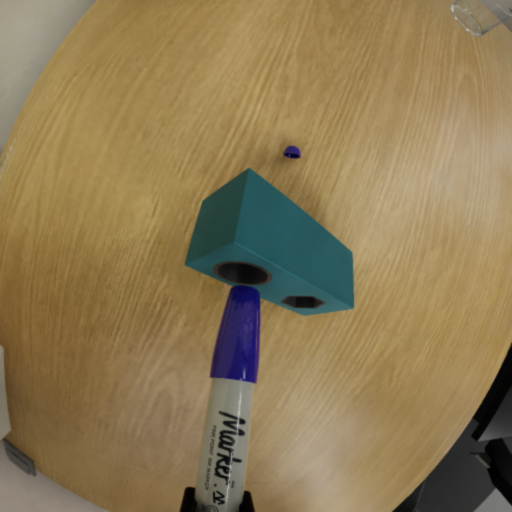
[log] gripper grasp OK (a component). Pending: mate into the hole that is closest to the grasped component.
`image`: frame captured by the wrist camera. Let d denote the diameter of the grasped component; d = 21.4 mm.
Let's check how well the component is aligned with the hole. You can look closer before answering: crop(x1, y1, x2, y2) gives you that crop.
crop(120, 240, 350, 470)
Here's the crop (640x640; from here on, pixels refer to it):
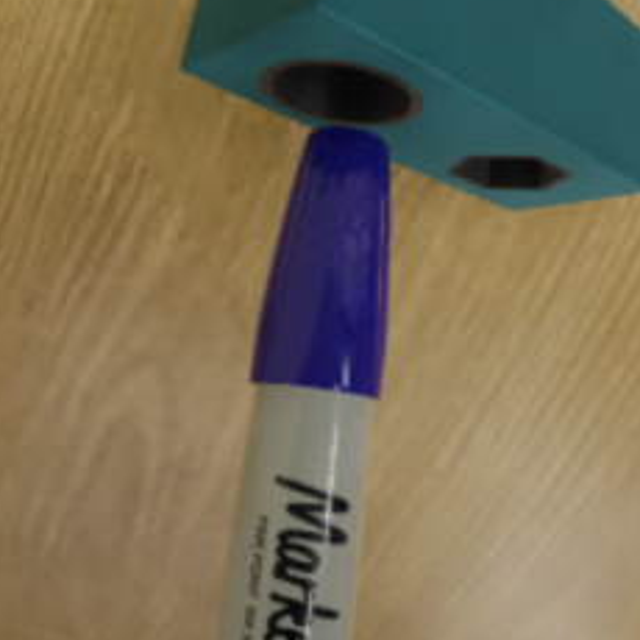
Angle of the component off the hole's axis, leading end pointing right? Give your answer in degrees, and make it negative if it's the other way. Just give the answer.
-1
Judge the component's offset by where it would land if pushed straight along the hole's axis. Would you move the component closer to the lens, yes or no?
Yes
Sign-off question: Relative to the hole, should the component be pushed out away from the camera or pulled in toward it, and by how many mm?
In toward the camera, 5.7 mm
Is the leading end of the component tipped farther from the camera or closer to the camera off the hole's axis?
farther
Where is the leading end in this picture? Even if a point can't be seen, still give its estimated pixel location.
(347, 145)
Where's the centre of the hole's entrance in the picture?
(340, 95)
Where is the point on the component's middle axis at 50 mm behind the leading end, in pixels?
(310, 426)
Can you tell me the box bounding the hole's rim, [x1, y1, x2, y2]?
[270, 64, 412, 122]
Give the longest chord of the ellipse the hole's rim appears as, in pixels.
143 px
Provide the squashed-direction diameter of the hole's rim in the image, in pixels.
54 px
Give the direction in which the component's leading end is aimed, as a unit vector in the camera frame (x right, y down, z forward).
[0.10, -0.83, 0.55]
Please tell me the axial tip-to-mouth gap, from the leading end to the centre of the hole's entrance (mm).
7.0 mm
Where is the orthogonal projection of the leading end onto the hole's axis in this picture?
(334, 132)
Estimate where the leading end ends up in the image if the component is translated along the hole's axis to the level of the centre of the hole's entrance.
(352, 109)
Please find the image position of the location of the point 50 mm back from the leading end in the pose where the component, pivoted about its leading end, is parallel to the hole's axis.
(305, 425)
